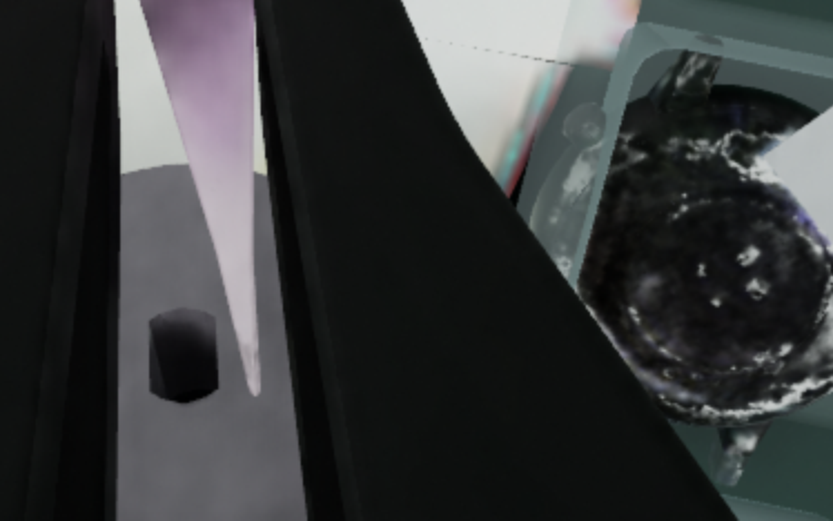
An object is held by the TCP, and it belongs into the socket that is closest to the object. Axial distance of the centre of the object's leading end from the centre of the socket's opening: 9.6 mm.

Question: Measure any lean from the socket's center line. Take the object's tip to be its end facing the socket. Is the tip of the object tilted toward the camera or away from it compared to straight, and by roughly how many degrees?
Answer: Toward the camera, 4°
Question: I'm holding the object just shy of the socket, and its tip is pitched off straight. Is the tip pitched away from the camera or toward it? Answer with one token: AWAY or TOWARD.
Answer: TOWARD
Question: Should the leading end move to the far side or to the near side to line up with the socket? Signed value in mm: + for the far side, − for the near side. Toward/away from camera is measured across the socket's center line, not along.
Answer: 7
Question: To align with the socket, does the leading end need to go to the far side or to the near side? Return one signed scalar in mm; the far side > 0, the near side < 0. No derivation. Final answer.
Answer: 7
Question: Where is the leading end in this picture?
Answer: (253, 366)
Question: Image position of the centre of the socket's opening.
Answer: (183, 354)
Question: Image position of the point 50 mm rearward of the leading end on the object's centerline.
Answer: (200, 12)
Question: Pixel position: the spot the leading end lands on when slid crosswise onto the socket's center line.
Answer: (172, 308)
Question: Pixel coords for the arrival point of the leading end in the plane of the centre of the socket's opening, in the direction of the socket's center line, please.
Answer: (261, 411)
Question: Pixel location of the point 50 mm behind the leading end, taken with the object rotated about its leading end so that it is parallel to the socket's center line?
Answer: (201, 47)
